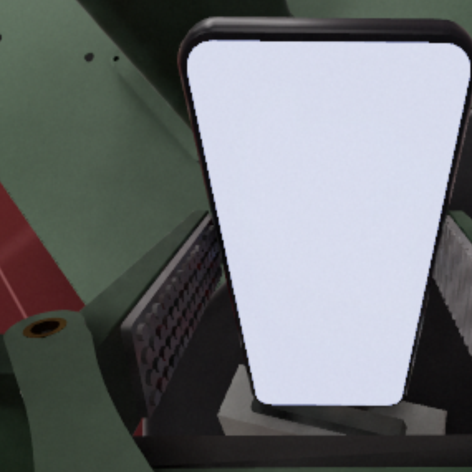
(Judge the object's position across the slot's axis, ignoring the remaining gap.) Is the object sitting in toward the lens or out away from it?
out

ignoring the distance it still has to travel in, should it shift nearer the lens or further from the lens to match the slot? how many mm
nearer the lens, 4.1 mm

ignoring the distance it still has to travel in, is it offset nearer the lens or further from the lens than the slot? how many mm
further from the lens, 4.1 mm

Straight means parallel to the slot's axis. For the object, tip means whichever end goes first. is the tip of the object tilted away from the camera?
no

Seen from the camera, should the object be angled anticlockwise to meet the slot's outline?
No

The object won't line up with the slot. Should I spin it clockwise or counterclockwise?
Spin it 13° clockwise.

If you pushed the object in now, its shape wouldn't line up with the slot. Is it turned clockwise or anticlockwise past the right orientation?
It's turned anticlockwise past it.
